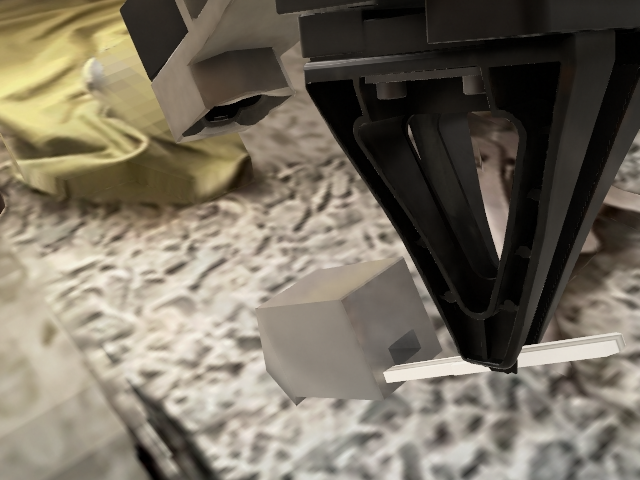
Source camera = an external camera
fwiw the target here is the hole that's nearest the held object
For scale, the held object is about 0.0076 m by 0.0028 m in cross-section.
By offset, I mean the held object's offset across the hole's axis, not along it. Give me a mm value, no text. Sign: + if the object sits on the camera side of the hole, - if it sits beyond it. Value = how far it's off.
8

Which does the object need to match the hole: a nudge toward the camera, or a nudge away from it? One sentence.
It needs a nudge away from the camera.

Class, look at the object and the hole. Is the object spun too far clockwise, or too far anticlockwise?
clockwise

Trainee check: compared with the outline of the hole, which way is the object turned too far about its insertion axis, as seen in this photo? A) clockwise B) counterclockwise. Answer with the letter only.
A

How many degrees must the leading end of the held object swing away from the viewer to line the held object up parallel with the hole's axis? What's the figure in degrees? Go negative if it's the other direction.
5

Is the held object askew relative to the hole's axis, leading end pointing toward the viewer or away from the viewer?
Toward

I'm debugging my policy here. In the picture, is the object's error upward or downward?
Downward

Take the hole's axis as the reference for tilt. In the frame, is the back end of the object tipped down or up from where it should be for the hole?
up

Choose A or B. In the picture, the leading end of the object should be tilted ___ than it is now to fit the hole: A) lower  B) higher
B

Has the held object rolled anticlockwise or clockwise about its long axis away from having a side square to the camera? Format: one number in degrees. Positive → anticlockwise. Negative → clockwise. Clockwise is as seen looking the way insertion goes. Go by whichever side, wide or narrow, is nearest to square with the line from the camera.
17
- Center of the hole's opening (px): (405, 348)
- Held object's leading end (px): (389, 374)
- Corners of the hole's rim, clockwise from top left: (387, 347), (413, 328), (421, 348), (396, 368)
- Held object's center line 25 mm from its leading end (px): (463, 364)
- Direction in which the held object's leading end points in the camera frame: [-0.67, 0.22, 0.70]
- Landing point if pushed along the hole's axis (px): (384, 374)
